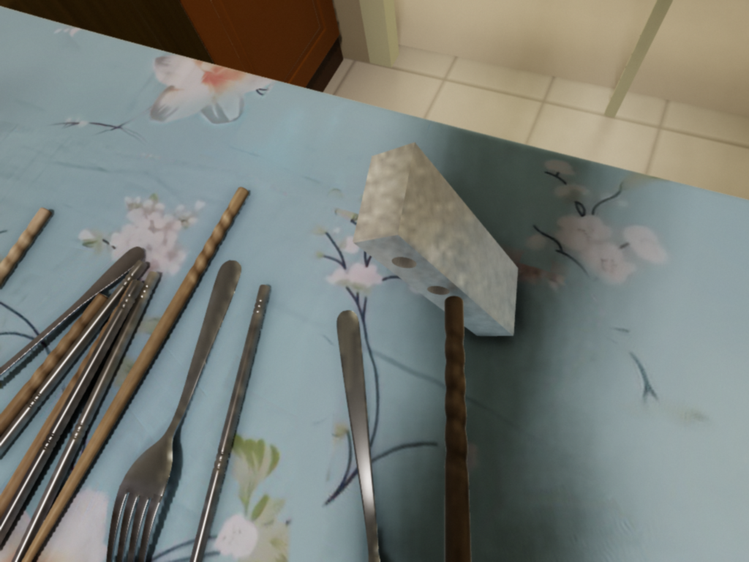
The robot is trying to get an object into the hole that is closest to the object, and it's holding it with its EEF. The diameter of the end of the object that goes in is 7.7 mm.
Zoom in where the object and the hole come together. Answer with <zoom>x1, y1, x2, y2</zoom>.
<zoom>400, 270, 500, 370</zoom>
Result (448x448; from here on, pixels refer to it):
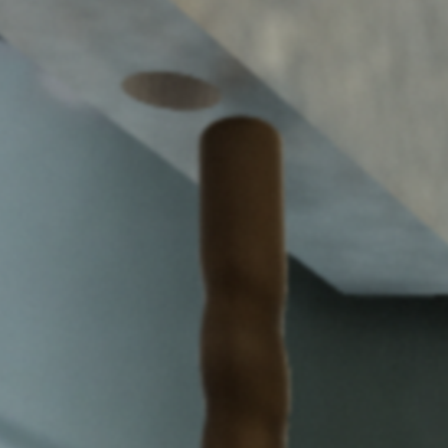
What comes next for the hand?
Tilt the object's tail end 6° left and 12° away from the camera, pivoting on its leading end. Move the object 6.8 mm left and 0.7 mm away from the camera. Then slide it straight in.
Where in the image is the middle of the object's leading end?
[240, 133]
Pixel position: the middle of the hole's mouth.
[171, 91]
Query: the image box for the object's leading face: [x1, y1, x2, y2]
[198, 110, 282, 155]
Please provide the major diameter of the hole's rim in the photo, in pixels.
102 px
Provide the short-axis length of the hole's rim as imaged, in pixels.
37 px
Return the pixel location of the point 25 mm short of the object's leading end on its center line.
[243, 377]
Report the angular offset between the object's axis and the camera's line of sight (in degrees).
58°
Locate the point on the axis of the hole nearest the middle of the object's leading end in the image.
[166, 126]
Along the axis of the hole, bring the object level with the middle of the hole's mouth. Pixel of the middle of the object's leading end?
[244, 98]
